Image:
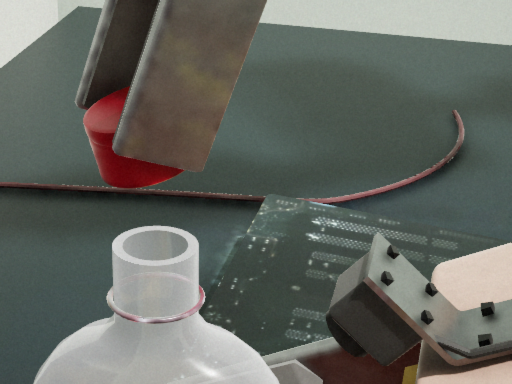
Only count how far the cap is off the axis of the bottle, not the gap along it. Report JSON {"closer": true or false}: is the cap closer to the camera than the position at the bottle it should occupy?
{"closer": false}
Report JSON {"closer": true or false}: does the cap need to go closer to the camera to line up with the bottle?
{"closer": true}
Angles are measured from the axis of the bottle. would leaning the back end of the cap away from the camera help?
yes
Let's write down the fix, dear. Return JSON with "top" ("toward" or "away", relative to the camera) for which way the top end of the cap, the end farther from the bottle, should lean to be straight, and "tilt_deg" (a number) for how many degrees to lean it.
{"top": "away", "tilt_deg": 4}
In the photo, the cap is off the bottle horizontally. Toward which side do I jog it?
The right side
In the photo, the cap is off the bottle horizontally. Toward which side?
The left side
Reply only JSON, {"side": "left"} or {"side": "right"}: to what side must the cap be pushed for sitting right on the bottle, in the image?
{"side": "right"}
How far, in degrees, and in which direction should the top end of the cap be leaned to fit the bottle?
16° to the right
